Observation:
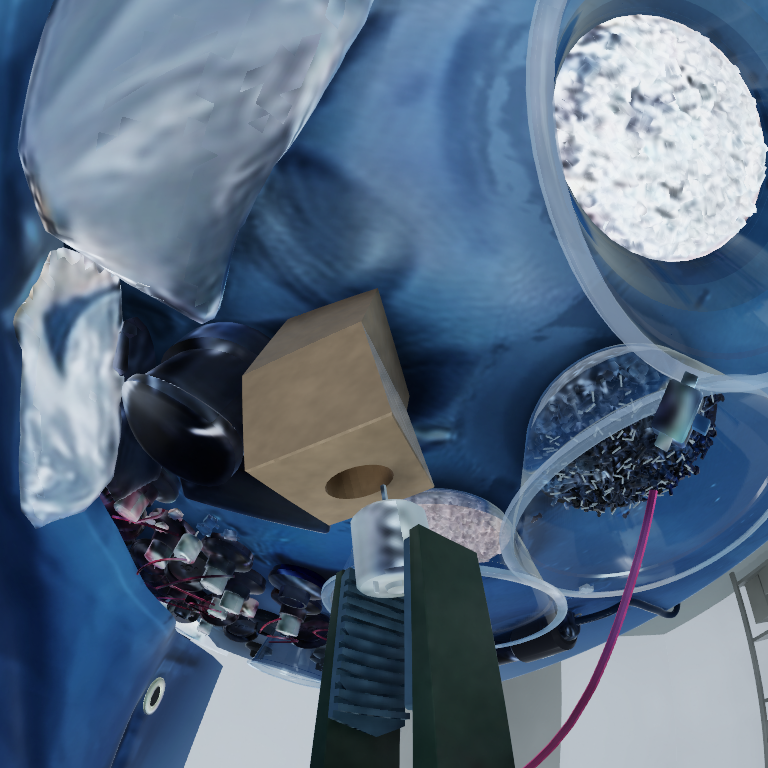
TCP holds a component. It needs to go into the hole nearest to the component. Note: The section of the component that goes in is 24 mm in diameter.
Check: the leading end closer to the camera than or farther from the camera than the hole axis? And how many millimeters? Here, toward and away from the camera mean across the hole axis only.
closer, 7.0 mm
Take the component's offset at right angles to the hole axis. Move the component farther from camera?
Yes
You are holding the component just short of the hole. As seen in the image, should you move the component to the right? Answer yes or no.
No
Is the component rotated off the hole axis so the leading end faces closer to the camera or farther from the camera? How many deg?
farther, 10 degrees
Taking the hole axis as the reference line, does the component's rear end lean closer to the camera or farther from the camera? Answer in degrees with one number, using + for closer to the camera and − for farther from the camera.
10
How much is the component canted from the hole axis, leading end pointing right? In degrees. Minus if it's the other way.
6
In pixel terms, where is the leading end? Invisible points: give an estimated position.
[383, 485]
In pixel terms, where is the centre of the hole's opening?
[359, 483]
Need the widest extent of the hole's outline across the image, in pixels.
70 px
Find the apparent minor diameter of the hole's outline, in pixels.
31 px
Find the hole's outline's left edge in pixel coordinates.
[325, 491]
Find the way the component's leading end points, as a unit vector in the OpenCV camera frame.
[-0.13, -0.63, 0.77]
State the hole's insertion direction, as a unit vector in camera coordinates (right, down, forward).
[-0.25, -0.73, 0.64]
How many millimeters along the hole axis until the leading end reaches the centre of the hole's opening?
6.7 mm
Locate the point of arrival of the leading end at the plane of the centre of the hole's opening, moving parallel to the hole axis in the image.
[378, 469]
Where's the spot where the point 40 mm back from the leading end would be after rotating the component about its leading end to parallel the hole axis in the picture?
[416, 599]
